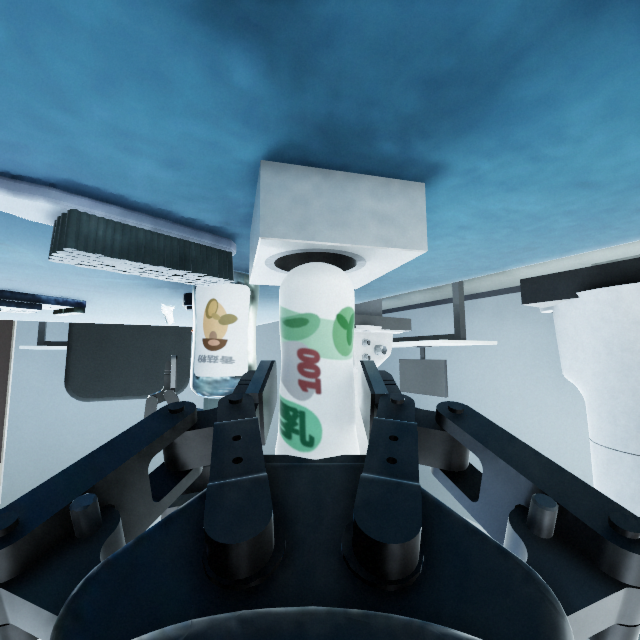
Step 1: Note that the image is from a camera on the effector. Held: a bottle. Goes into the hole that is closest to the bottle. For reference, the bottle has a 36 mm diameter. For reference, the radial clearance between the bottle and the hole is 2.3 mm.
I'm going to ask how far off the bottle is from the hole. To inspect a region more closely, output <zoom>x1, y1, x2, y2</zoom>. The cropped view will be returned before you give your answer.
<zoom>190, 250, 470, 530</zoom>
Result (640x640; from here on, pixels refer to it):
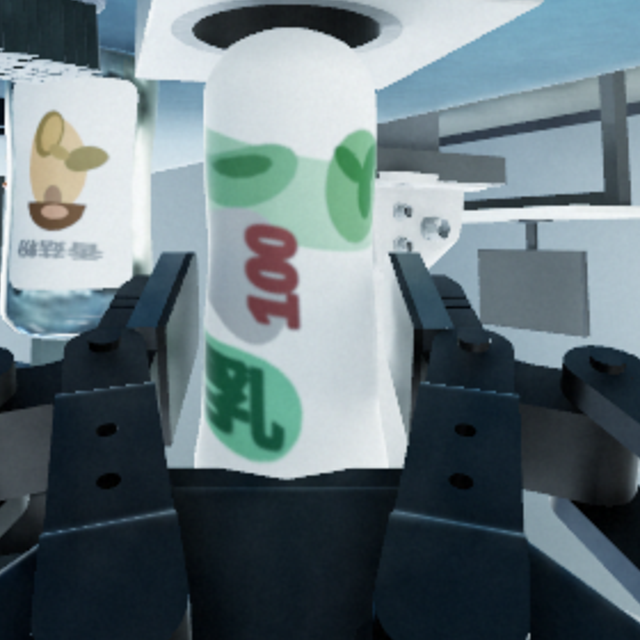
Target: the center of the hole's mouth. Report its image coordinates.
(287, 33)
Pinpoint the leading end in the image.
(289, 44)
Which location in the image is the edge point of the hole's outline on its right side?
(381, 32)
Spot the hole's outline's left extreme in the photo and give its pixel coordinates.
(192, 33)
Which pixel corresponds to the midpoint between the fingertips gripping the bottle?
(291, 305)
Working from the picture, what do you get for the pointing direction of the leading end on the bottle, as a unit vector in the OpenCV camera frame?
[-0.01, -0.97, 0.25]
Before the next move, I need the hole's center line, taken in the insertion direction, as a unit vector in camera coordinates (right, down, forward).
[-0.01, -0.99, 0.10]
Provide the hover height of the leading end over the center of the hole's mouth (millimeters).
2.4
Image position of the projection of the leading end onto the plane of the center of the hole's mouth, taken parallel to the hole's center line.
(289, 33)
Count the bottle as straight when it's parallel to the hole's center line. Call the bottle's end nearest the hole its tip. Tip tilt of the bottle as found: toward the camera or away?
As found, the tip is tilted 8° away from the camera.
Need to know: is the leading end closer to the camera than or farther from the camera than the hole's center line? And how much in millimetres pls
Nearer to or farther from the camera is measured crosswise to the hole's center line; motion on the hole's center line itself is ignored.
0.3 mm farther
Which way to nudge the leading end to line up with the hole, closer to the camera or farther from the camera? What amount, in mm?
0.3 mm closer
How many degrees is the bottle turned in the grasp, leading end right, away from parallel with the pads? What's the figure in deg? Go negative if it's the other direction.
0
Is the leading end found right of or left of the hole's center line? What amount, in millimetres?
0.5 mm right
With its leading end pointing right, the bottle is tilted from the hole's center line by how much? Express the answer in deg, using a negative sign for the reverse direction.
0
